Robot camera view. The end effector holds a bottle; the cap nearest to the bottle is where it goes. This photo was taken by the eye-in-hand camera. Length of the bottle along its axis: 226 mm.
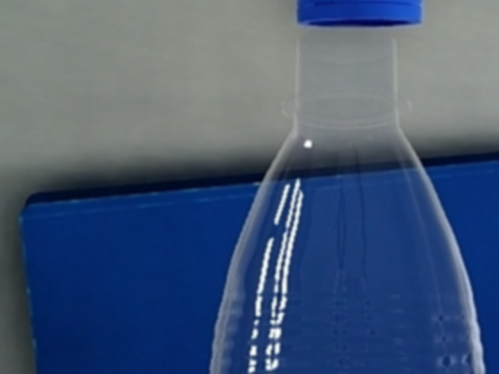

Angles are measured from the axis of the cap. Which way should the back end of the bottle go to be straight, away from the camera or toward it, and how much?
Away from the camera, 21 degrees.
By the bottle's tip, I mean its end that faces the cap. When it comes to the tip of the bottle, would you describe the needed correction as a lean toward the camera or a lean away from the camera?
Toward
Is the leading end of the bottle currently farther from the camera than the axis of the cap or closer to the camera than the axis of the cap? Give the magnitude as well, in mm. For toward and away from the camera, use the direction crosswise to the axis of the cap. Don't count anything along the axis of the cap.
Unclear from this view: somewhere between 12 mm closer and 9 mm farther. A closer look or another angle would help.
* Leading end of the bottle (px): [346, 45]
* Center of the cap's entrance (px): [359, 23]
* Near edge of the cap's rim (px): [359, 19]
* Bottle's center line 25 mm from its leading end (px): [346, 141]
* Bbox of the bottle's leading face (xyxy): [297, 24, 395, 63]
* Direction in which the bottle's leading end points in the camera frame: [0.01, -0.98, 0.22]
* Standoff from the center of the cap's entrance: 6 mm
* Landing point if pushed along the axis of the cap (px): [346, 23]
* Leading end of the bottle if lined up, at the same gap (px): [359, 45]
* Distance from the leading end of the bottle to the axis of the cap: 3 mm
